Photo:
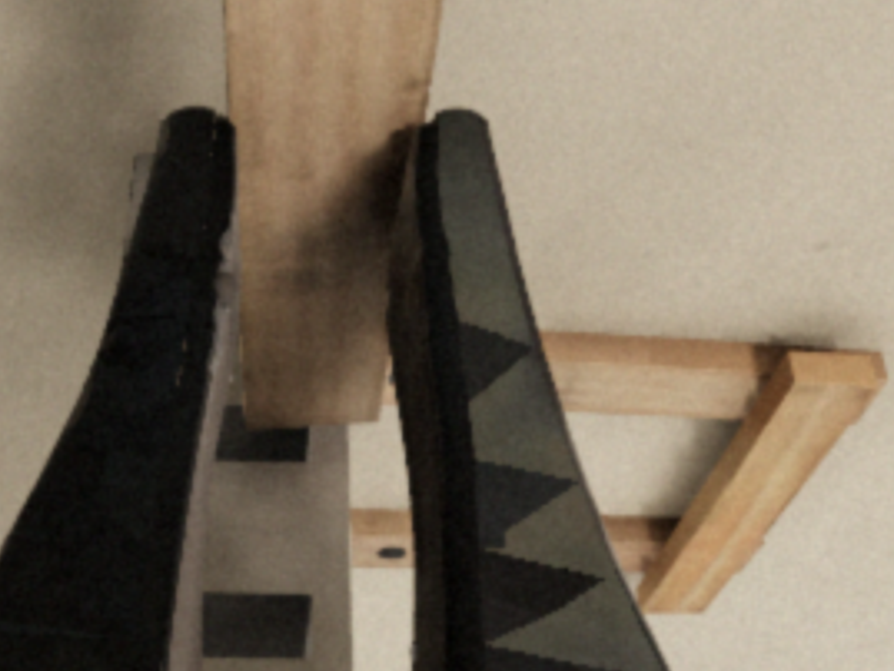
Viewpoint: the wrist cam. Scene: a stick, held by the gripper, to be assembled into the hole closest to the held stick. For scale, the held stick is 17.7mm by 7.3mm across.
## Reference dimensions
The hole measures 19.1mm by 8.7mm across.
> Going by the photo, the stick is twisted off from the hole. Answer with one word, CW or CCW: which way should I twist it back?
CW
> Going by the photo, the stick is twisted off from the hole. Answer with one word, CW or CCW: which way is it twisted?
CCW
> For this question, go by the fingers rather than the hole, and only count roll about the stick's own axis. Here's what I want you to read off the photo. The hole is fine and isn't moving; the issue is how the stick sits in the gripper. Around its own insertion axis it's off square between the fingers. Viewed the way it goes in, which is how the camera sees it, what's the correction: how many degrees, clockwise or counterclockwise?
6 degrees clockwise
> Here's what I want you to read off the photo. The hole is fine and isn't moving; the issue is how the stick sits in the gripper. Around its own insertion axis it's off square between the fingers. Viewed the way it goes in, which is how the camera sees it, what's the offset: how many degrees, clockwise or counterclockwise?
6 degrees counterclockwise
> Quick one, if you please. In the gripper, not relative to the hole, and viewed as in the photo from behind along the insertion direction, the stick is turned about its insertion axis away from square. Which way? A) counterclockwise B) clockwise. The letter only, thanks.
A
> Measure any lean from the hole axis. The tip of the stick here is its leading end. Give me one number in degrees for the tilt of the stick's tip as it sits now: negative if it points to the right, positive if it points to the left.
-2°
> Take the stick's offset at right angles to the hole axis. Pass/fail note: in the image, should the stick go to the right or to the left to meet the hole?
To the left
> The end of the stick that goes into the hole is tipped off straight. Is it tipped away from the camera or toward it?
away
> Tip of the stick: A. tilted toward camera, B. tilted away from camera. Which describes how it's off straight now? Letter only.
B
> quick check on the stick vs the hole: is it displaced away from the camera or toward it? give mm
away from the camera, 3.0 mm
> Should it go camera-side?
Yes.
